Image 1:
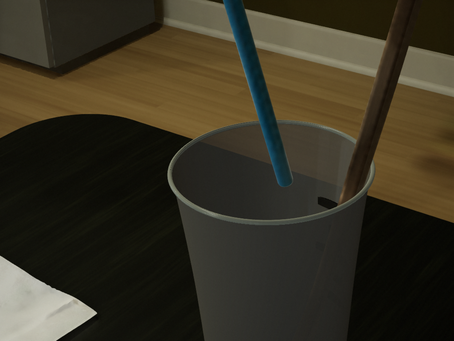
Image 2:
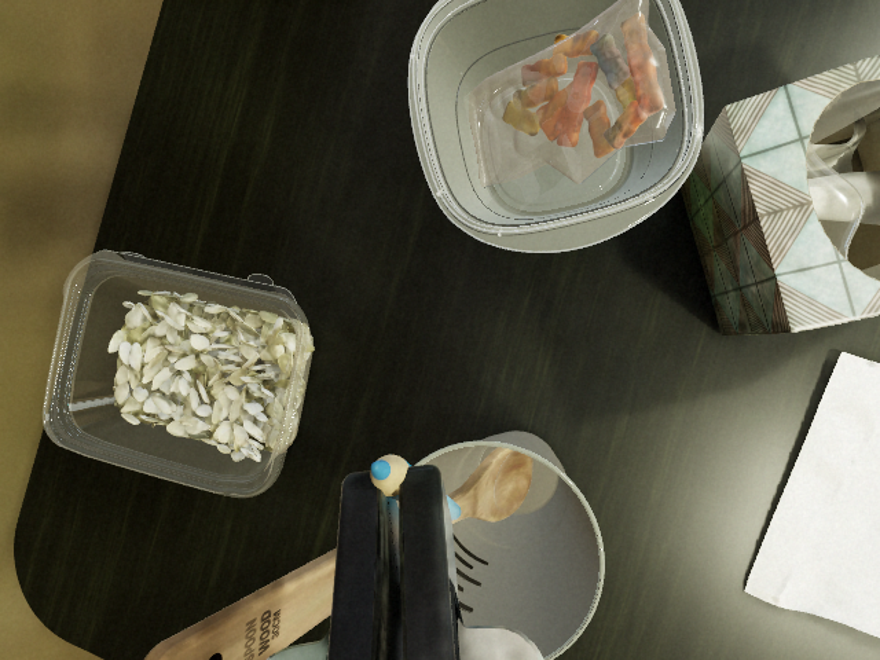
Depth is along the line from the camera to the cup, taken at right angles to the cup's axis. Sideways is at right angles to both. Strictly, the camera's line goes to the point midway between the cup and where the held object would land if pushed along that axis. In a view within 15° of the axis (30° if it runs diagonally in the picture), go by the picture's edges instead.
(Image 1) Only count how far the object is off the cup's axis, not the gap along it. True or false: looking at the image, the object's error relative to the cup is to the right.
True
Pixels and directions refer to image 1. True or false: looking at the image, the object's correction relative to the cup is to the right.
False
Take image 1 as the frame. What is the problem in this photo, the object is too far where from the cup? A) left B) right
B
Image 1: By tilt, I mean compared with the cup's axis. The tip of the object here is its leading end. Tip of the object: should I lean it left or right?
Left.
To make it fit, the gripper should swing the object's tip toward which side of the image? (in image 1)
Left
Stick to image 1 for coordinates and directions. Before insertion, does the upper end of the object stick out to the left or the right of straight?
left
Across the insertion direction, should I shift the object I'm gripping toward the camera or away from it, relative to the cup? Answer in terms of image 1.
I should shift it away from the camera.
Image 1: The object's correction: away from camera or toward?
Away from the camera.
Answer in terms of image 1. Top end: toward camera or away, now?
toward
